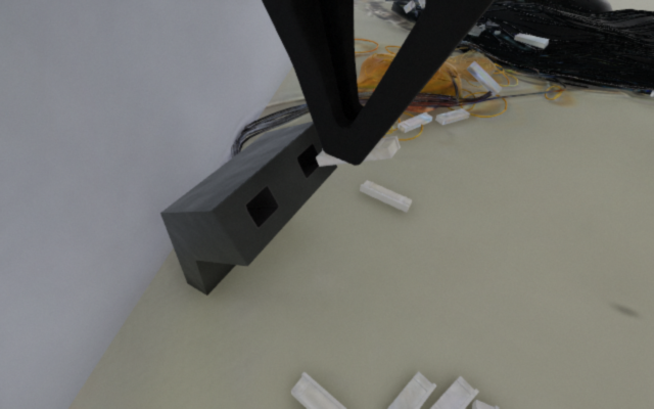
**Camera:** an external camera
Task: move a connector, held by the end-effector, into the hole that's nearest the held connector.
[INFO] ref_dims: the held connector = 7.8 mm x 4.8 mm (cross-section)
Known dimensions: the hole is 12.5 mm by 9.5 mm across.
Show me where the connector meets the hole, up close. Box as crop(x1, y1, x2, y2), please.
crop(260, 70, 410, 220)
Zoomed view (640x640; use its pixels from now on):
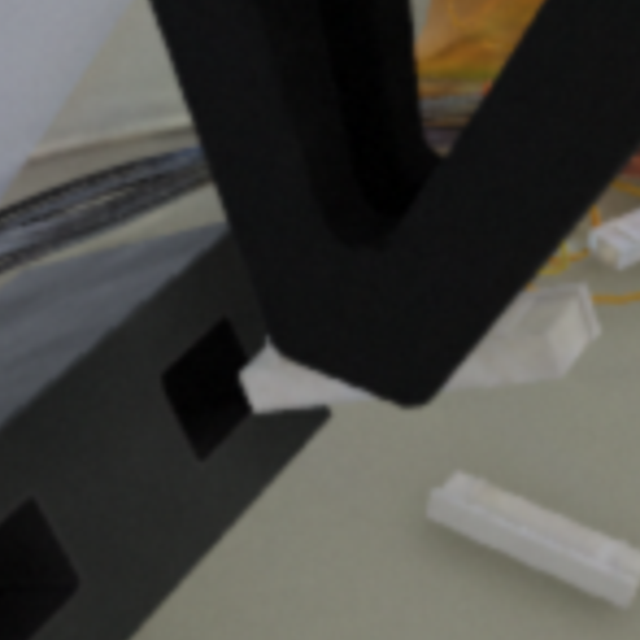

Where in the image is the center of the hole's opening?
(213,388)

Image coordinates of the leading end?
(260,371)

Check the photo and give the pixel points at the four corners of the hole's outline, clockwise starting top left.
(156,378), (226,313), (265,397), (199,465)

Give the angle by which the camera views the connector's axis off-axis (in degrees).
54°

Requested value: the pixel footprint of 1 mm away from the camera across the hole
6.8

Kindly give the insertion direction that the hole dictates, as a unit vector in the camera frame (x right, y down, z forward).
[-0.78, 0.03, 0.63]

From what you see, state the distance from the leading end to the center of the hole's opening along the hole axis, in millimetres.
9.1 mm

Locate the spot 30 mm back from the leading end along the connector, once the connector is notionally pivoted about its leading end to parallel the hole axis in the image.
(554,326)

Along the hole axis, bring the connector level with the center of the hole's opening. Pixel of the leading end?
(186,382)

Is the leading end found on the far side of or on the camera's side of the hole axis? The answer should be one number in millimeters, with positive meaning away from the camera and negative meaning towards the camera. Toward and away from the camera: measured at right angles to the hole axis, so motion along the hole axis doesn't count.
-3.7

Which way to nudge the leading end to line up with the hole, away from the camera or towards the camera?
away

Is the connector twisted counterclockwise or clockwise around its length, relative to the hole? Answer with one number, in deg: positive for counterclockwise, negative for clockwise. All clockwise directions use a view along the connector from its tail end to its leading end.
-2

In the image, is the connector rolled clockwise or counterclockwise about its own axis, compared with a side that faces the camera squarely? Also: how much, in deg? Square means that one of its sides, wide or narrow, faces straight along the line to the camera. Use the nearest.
counterclockwise, 23°
